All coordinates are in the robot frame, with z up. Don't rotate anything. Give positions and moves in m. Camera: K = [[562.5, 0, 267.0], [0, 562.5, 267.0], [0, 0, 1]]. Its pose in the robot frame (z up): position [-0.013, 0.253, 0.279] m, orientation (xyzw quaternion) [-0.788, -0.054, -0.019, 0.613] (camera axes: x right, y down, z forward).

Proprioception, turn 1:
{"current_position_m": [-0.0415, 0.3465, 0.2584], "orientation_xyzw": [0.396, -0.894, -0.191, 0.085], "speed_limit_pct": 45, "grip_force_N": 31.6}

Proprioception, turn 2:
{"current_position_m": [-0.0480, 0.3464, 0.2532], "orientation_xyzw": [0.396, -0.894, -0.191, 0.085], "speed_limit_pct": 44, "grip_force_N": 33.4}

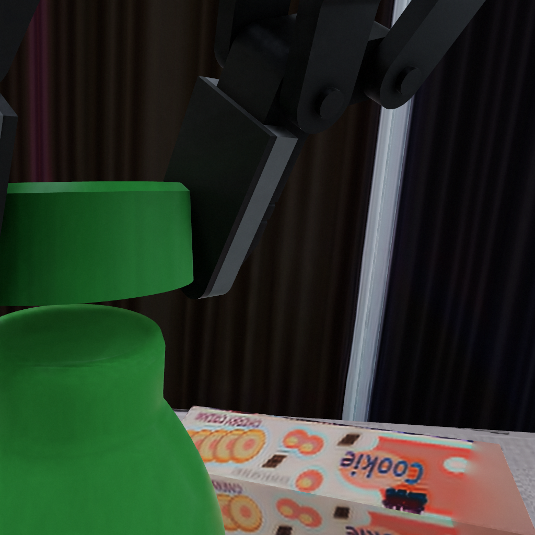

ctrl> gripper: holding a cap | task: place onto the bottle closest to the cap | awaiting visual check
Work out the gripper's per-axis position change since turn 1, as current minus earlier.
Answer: [-0.0065, -0.0001, -0.0052]
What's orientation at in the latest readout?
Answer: [0.396, -0.894, -0.191, 0.085]
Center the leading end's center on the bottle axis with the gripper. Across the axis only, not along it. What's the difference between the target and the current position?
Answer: [-0.0021, 0.0025, 0.0000]
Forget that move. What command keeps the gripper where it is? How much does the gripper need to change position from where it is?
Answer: [0.0000, 0.0000, 0.0000]
